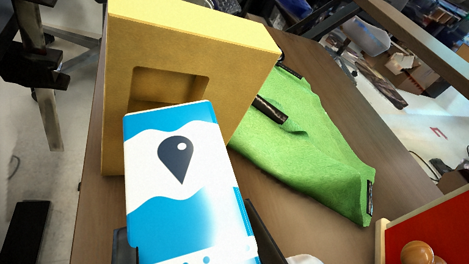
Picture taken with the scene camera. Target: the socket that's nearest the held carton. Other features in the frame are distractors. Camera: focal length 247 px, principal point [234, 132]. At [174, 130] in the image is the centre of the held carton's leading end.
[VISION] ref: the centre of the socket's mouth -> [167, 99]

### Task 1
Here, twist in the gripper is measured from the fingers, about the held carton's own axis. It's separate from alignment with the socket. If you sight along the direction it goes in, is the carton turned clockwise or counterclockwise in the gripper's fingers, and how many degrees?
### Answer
Counterclockwise, 10 degrees
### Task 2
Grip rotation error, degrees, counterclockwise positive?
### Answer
+10°
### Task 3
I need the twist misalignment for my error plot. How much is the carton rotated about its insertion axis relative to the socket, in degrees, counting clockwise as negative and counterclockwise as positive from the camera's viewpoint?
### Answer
22°
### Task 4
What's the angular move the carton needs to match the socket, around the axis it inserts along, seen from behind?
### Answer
22 degrees clockwise
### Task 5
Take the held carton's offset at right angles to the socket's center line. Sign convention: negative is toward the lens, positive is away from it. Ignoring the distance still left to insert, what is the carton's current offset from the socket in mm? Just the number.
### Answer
-1.6
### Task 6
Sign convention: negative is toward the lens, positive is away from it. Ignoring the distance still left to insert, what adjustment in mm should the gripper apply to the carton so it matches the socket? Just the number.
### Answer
1.6
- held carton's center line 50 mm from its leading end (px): [191, 227]
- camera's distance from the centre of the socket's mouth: 14.8 cm
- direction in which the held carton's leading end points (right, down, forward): [-0.28, -0.77, 0.58]
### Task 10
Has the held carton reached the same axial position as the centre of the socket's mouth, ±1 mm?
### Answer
no
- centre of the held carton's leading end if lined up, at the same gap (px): [173, 132]
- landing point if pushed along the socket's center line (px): [167, 97]
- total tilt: 0°
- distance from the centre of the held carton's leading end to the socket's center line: 1.7 mm
